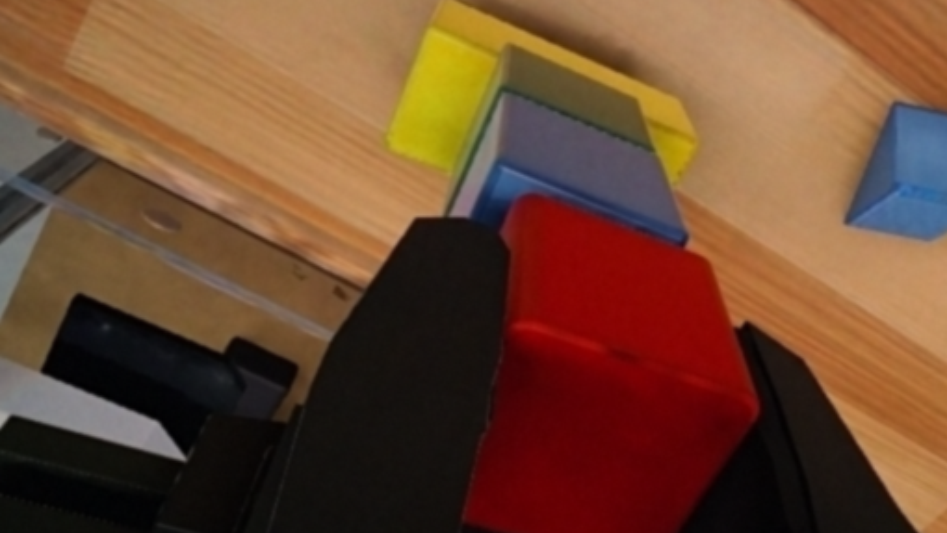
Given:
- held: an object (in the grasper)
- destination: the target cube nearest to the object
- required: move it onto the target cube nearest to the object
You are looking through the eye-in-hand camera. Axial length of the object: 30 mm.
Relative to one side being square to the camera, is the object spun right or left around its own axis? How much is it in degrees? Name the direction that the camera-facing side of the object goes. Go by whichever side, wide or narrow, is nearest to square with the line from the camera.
26.9° right

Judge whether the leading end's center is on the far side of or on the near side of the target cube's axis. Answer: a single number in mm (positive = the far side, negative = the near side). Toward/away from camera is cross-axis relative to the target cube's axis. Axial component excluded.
+3.6

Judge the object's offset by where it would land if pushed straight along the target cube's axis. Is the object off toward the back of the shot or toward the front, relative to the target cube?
Toward the back

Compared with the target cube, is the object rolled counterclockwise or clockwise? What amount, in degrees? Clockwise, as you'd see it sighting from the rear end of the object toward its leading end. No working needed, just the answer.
0.7° counterclockwise

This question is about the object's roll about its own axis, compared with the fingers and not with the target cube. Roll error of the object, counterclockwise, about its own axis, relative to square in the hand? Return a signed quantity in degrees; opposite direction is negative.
+0.5

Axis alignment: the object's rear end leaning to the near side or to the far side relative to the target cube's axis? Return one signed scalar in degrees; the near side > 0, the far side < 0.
-1.1

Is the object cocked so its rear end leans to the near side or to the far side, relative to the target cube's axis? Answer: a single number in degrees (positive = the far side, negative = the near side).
+1.1

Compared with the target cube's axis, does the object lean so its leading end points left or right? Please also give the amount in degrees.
0.5° right

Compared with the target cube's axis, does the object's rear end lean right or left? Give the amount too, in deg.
0.5° left

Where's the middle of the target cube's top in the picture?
[554, 285]

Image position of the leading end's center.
[579, 307]

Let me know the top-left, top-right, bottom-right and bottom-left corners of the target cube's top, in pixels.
[494, 156], [695, 237], [604, 394], [418, 331]

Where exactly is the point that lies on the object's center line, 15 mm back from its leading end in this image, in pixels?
[583, 374]

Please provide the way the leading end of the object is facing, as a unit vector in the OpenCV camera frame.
[-0.05, -0.47, 0.88]

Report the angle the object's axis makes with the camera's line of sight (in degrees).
33.5

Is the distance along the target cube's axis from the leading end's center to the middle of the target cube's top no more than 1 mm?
yes

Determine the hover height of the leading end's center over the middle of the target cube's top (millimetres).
0.4

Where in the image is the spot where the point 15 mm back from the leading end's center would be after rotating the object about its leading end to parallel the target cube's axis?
[584, 372]

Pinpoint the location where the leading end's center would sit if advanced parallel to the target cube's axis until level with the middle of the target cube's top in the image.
[579, 305]
